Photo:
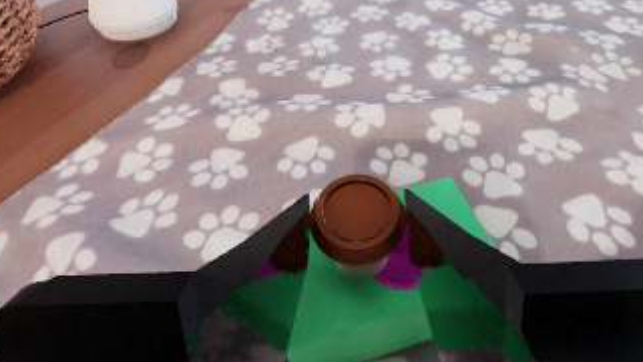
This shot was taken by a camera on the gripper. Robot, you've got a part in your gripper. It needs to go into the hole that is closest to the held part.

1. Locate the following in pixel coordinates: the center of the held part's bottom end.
[361, 253]
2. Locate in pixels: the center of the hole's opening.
[401, 253]
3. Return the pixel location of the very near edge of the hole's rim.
[403, 284]
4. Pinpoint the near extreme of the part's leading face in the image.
[360, 280]
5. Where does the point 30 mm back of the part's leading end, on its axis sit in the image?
[357, 212]
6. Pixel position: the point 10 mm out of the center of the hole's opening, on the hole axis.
[402, 237]
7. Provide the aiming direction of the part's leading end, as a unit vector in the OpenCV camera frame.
[0.05, 0.68, 0.73]
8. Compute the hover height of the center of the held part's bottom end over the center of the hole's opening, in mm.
2.5 mm
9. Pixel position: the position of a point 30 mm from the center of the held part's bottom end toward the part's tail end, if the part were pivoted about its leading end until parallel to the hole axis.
[357, 200]
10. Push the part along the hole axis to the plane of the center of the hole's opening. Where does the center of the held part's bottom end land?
[361, 257]
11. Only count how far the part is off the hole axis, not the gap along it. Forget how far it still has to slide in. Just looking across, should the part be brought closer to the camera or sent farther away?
farther away
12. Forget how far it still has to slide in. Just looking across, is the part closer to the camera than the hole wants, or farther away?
closer
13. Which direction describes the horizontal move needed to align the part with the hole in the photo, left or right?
Right
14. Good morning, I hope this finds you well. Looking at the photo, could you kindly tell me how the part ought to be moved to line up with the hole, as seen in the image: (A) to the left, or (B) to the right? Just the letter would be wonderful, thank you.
B
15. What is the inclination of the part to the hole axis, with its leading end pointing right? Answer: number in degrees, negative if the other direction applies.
0
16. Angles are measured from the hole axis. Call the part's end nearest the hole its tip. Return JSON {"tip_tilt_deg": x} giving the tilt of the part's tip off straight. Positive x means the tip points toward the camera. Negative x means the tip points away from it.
{"tip_tilt_deg": -8}
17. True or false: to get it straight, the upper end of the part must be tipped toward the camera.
False
